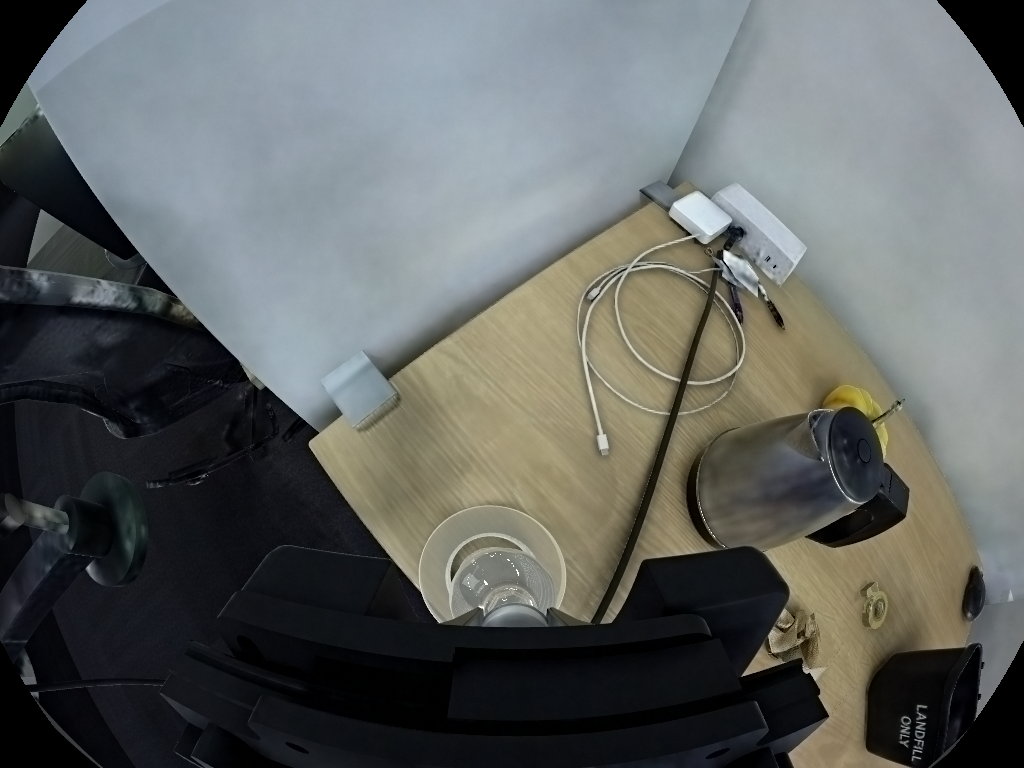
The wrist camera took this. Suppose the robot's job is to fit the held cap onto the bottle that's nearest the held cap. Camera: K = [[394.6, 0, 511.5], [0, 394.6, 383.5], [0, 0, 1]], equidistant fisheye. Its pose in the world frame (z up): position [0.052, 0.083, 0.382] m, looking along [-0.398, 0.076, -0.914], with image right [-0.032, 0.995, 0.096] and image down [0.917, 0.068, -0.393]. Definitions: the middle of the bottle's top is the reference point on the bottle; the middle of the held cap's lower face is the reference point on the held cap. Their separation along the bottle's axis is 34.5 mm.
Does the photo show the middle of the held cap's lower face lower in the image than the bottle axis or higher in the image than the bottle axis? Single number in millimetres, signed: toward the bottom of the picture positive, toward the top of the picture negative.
3

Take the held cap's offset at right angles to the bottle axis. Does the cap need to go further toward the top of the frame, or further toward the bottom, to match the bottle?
Further toward the top

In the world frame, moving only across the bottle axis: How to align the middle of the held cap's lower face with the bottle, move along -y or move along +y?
+y

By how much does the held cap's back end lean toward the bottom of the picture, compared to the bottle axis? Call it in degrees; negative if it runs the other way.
5.4

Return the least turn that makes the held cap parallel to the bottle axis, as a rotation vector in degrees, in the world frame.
[-6, -6, 0]

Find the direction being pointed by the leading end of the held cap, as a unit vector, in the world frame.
[-0.10, 0.10, -0.99]
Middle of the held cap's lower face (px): [515, 636]
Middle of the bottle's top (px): [511, 613]
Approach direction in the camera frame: [-0.10, 0.39, 0.91]
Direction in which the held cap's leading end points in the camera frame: [0.01, 0.31, 0.95]
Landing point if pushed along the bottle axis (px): [507, 620]
